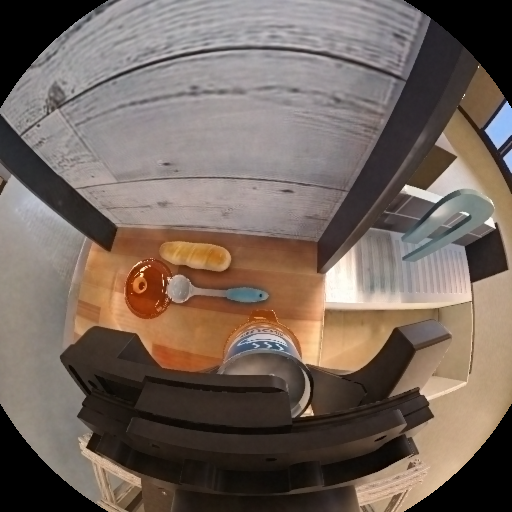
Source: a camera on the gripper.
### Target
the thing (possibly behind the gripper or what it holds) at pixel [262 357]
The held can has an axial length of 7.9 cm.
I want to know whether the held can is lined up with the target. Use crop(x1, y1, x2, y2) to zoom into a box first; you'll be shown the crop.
crop(180, 270, 340, 430)
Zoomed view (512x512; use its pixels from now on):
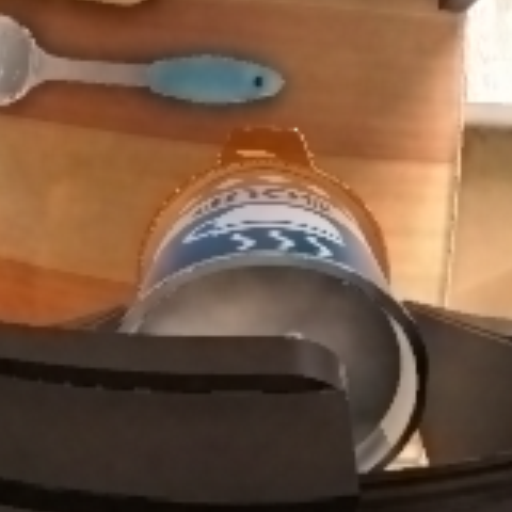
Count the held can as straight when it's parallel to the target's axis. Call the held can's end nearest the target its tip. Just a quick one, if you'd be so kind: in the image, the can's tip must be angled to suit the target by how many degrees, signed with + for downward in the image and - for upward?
+12°
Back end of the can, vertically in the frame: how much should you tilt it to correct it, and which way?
12°, up
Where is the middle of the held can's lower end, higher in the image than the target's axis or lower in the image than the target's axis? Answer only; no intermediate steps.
higher
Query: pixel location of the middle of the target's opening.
(263, 281)
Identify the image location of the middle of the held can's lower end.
(263, 267)
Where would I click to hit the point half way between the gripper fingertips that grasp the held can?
(260, 320)
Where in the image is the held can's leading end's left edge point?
(160, 265)
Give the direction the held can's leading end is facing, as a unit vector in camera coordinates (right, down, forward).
[0.02, 0.11, 0.99]
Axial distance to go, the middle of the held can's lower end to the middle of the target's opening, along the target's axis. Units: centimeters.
Can't tell exactly from nearly end-on: roughly 0.00 to 1.40 cm. A side view would help.
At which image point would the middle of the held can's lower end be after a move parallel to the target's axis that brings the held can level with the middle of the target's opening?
(263, 263)
